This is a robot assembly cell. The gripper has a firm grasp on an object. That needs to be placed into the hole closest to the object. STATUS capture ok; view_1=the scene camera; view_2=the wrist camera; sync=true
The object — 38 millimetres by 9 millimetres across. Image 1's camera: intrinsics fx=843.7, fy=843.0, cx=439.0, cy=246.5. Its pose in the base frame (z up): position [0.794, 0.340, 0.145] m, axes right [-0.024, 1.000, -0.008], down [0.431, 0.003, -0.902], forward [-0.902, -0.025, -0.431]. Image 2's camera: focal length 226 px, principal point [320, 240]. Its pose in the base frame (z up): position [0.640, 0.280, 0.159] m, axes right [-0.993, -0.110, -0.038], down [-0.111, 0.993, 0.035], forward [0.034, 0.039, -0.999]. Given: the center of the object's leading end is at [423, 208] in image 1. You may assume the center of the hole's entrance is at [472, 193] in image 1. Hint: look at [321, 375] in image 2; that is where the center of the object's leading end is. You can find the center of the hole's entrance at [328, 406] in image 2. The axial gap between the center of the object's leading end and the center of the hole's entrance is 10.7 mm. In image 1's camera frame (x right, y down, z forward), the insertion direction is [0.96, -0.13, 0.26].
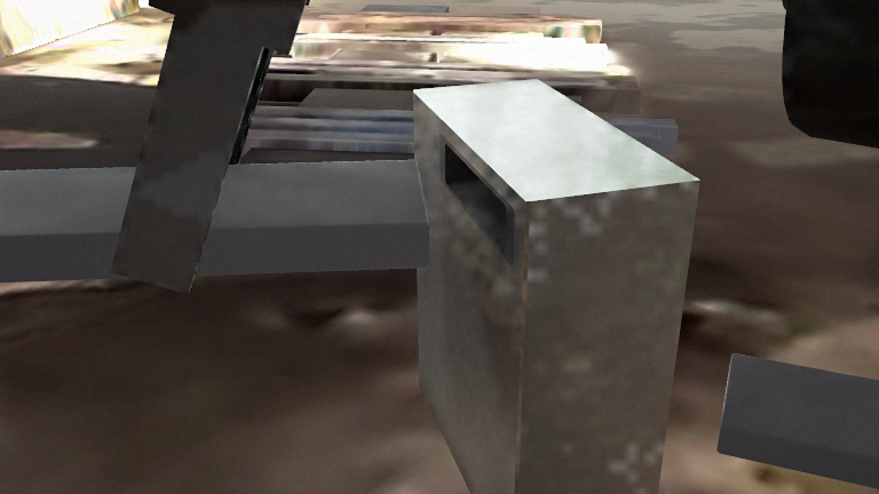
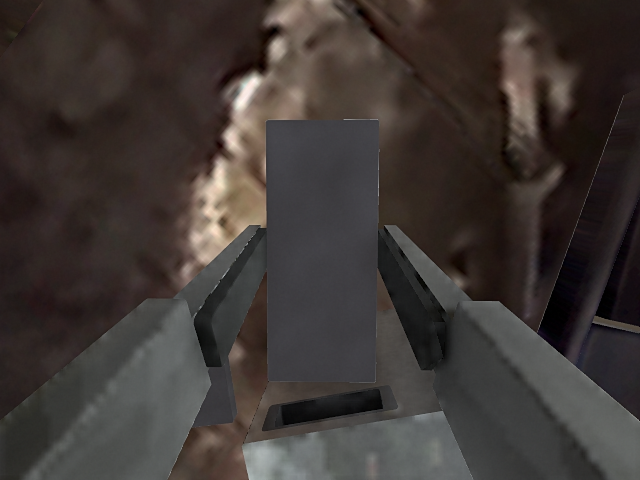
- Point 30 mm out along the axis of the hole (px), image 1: [328, 210]
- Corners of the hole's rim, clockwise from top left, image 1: [445, 142], [506, 206], [505, 253], [445, 182]
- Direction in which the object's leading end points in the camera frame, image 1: [1.00, -0.03, 0.08]
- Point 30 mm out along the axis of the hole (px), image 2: [311, 326]
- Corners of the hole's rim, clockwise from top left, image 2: [279, 405], [379, 388], [385, 408], [273, 427]
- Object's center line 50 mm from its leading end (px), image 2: [322, 239]
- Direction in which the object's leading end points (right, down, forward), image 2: [0.00, 1.00, 0.05]
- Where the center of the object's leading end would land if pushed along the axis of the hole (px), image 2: [327, 403]
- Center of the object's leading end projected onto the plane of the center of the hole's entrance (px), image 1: [473, 202]
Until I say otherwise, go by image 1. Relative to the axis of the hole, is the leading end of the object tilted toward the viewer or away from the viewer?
Toward
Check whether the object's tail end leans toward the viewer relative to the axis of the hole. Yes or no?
No
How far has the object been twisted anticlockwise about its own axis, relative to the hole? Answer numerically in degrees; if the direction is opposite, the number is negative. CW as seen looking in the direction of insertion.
1
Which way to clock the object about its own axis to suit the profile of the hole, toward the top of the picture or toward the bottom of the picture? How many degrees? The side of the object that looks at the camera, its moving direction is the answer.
Down, 1°
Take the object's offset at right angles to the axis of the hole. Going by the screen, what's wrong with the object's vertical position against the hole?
It's low
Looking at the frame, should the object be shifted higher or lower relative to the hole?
Higher
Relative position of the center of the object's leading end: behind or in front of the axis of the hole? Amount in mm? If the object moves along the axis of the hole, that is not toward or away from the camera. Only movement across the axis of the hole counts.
0 mm
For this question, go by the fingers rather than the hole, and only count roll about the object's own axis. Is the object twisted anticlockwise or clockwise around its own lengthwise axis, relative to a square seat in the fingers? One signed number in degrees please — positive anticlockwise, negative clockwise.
0
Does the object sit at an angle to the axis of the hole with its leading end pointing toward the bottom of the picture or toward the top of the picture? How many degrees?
Down, 5°
